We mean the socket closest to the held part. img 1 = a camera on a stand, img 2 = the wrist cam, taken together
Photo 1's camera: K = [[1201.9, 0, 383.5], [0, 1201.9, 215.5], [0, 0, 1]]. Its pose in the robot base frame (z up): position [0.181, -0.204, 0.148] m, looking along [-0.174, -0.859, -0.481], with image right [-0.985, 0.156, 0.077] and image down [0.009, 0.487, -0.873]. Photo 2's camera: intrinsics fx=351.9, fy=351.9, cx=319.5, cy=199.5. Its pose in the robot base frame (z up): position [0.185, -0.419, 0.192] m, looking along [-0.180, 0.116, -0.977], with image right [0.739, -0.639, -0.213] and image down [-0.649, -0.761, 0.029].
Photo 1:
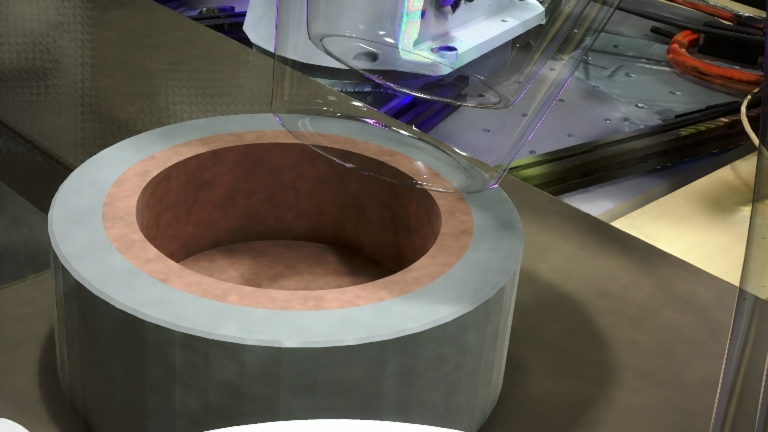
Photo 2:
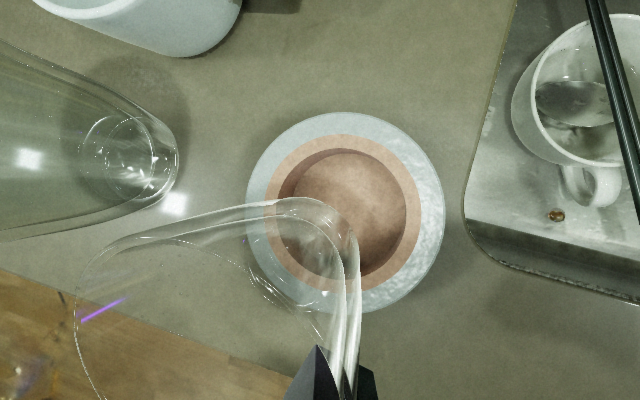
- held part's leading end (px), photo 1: (383, 150)
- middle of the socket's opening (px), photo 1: (290, 208)
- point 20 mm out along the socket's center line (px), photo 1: (294, 115)
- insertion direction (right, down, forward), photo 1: [-0.08, 0.87, 0.48]
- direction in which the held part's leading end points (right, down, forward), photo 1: [-0.32, 0.90, 0.29]
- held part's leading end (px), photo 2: (306, 247)
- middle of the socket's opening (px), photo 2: (338, 214)
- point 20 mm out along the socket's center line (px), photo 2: (330, 217)
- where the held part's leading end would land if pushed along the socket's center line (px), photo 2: (312, 243)
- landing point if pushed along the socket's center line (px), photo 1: (378, 202)
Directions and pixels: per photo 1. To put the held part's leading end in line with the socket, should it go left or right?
left
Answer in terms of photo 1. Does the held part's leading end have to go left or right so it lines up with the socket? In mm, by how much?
left, 17.4 mm
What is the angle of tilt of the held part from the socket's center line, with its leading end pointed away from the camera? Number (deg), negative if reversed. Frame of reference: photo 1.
-11
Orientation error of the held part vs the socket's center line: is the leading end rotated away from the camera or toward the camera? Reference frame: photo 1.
toward
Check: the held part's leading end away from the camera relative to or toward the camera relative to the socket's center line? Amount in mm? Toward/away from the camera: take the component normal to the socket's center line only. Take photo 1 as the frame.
away, 5.1 mm
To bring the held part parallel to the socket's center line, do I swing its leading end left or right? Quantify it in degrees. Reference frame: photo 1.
right, 15 degrees
